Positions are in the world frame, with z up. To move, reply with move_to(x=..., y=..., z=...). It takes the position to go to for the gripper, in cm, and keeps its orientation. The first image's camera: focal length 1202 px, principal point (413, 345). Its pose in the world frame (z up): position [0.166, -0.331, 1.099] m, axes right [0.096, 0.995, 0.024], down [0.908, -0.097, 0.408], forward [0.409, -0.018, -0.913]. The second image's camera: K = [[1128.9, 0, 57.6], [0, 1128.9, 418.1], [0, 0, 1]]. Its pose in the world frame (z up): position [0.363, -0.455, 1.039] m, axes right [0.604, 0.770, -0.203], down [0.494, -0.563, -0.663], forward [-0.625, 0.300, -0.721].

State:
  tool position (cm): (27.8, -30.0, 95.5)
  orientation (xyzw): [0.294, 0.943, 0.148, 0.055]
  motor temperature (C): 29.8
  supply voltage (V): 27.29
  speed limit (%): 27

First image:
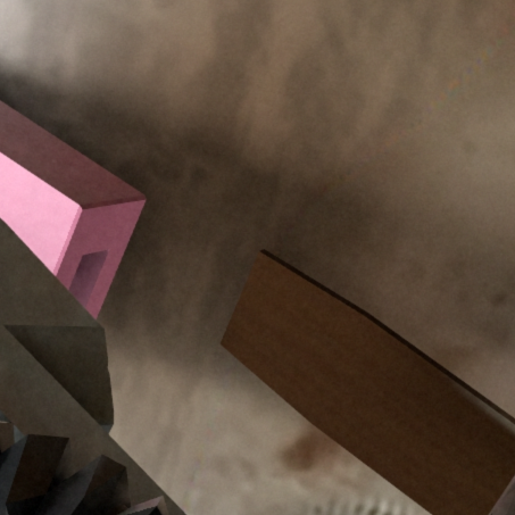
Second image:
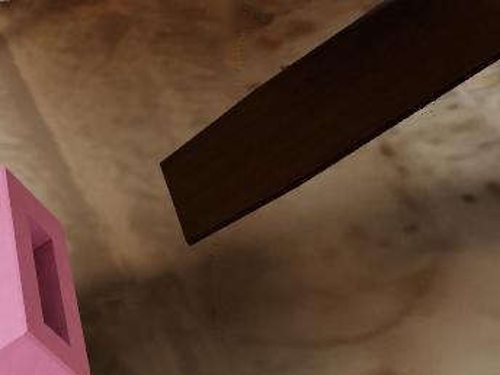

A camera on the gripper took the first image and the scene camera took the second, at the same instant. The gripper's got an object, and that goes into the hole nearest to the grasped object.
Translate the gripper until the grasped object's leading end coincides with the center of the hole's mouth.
move_to(x=27.9, y=-32.8, z=95.8)
